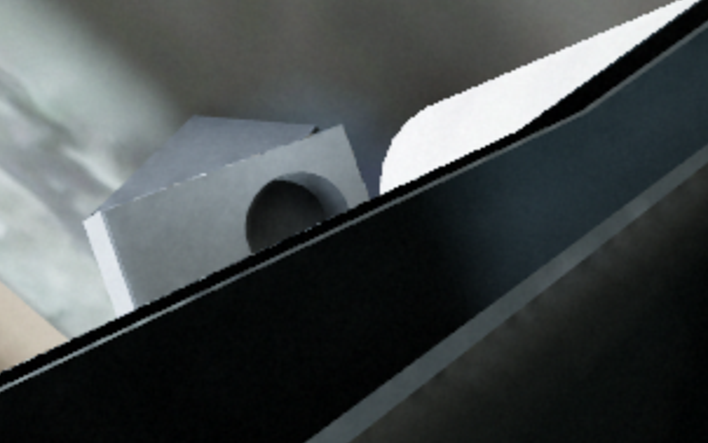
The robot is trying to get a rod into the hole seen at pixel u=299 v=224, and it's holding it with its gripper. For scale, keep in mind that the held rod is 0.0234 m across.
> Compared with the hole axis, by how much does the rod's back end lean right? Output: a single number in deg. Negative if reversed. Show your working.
Leading end at (467, 191)
10 mm back along its center line: (503, 179)
If it were straight, that would be at (500, 184)
The difference has a component of 3.0 px right
At about 7.71 px/mm, that's 3.0 / 7.71 = 0.4 mm
Its back end leans asin(0.4 / 10) = 2° that way, so its leading end points left
Answer: 2
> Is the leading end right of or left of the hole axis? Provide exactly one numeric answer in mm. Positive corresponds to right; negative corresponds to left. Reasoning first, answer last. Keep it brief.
Leading end at (467, 191), hole at (299, 224)
Gap along the axis ≈ 147.6 mm
Pushed straight in, it lands at (227, 245)
Its miss has a component of 69.8 px left
Scale that way ≈ 4.15 px/mm
Offset = 69.8 / 4.15 = 16.8 mm
Answer: -16.8
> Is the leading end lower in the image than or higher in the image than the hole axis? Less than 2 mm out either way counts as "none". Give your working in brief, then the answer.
Leading end at (467, 191), hole at (299, 224)
Gap along the axis ≈ 147.6 mm
Pushed straight in, it lands at (227, 245)
Its miss has a component of 23.1 px down in the image
Scale that way ≈ 4.14 px/mm
Offset = 23.1 / 4.14 = 5.6 mm
Answer: lower
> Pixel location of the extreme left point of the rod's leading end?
(377, 185)
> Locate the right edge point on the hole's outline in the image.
(351, 226)
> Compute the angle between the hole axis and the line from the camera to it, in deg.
15
